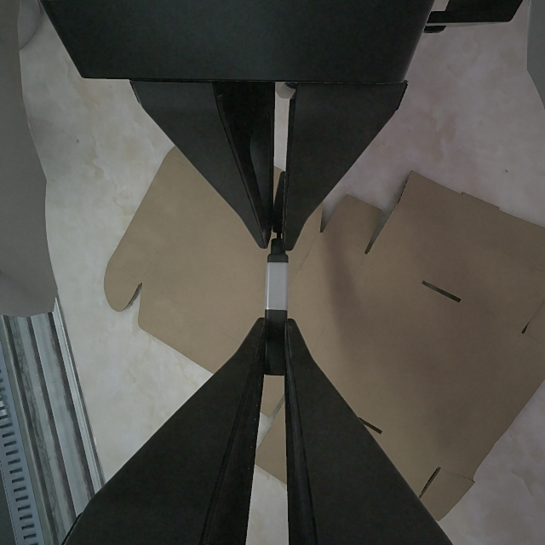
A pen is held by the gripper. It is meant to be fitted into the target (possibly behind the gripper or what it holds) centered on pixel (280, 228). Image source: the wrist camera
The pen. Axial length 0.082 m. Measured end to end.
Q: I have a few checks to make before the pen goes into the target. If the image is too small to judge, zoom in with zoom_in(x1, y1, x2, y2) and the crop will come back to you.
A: zoom_in(240, 190, 340, 290)
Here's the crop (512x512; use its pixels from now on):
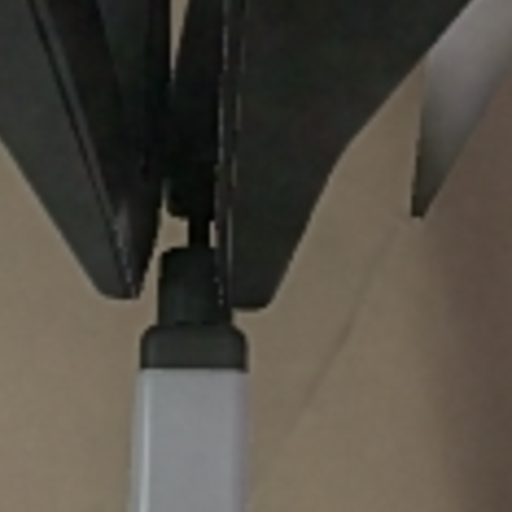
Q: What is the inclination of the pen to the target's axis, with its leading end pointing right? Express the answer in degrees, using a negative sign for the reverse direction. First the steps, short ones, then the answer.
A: Leading end at (199, 210)
30 mm back along its center line: (192, 443)
If it were straight, that would be at (156, 435)
The difference has a component of 37.1 px right
At about 8.64 px/mm, that's 37.1 / 8.64 = 4.3 mm
Its tail end leans asin(4.3 / 30) = 8° that way, so its leading end points left
Answer: -8
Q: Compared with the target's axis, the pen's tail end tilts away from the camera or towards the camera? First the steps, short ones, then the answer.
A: If it were straight, the pen would be seen about 59° from end-on
It's seen about 63° from end-on
Its tail end leans 63 - 59 = 4° away from the camera, so its leading end points towards the camera
Answer: away
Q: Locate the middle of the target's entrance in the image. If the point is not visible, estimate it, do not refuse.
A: (204, 195)
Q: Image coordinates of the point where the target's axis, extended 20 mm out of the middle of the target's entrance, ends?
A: (177, 339)
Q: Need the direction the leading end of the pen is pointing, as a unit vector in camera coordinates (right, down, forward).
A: [0.04, -0.97, 0.24]
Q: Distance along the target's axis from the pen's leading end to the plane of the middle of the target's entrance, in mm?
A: 2.0 mm
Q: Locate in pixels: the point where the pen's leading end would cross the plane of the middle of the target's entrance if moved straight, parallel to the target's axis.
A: (202, 196)
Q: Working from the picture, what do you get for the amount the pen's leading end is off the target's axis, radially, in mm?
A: 0.5
